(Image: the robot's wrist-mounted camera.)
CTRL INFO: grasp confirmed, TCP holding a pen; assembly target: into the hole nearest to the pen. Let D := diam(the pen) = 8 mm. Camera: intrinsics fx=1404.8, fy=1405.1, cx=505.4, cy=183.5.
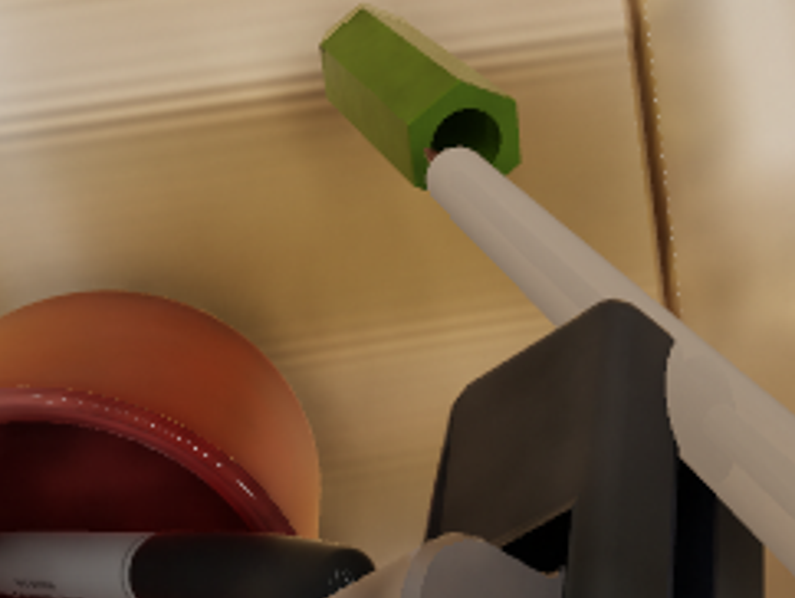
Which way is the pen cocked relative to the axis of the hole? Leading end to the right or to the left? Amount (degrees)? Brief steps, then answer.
Leading end at (426, 149)
50 mm back along its center line: (542, 257)
If it were straight, that would be at (585, 296)
The difference has a component of 42.2 px to the left
At about 8.82 px/mm, that's 42.2 / 8.82 = 4.8 mm
Its rear end leans asin(4.8 / 50) = 6° that way, so its leading end points to the right
=> 6° right
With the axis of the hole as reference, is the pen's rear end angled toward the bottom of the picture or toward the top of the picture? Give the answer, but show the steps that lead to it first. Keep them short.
Leading end at (426, 149)
50 mm back along its center line: (542, 257)
If it were straight, that would be at (585, 296)
The difference has a component of 44.3 px toward the top of the picture
At about 8.7 px/mm, that's 44.3 / 8.7 = 5.1 mm
Its rear end leans asin(5.1 / 50) = 6° that way, so its leading end points toward the bottom of the picture
=> Up
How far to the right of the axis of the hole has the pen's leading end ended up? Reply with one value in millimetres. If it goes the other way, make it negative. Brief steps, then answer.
Leading end at (426, 149), hole at (466, 144)
Gap along the axis ≈ 2.6 mm
Pushed straight in, it lands at (420, 143)
Its miss has a component of 46.8 px to the left
Scale that way ≈ 6.82 px/mm
Offset = 46.8 / 6.82 = 6.9 mm
=> -6.9
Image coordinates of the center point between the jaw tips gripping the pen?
(602, 393)
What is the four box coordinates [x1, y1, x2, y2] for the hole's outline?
[431, 108, 500, 179]
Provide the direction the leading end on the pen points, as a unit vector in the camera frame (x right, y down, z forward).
[-0.29, -0.25, 0.92]
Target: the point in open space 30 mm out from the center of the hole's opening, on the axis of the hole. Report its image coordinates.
(555, 219)
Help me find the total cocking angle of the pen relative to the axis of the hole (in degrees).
8
